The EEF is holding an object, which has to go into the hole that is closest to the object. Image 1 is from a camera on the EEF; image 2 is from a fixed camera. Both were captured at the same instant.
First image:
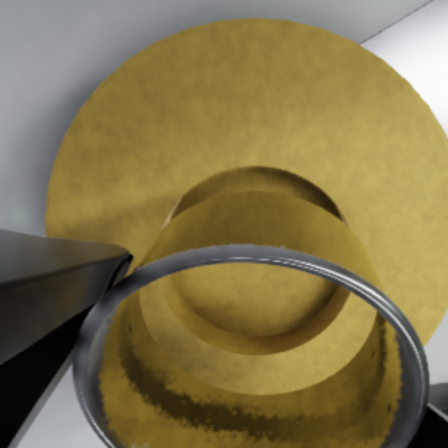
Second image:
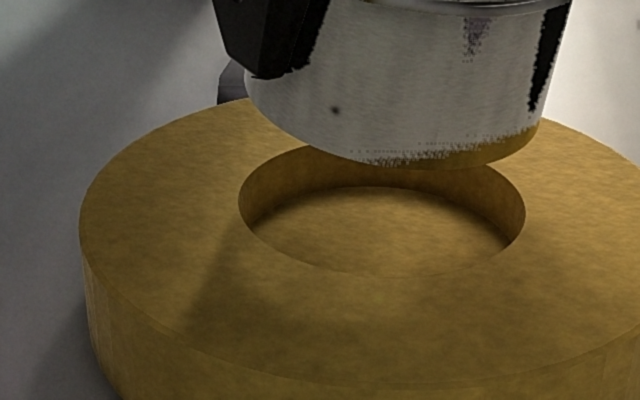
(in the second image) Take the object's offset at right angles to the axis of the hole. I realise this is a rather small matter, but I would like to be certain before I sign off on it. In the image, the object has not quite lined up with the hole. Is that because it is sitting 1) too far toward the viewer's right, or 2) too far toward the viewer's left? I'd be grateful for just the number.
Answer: 1
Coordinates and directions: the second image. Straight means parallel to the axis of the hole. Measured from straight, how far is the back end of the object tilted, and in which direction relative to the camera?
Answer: 5°, toward the camera
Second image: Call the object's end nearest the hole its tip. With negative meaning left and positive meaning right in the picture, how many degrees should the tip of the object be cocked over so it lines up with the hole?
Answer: 6°
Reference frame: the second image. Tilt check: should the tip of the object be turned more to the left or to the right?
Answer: right
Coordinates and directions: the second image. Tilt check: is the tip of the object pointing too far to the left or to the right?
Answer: left
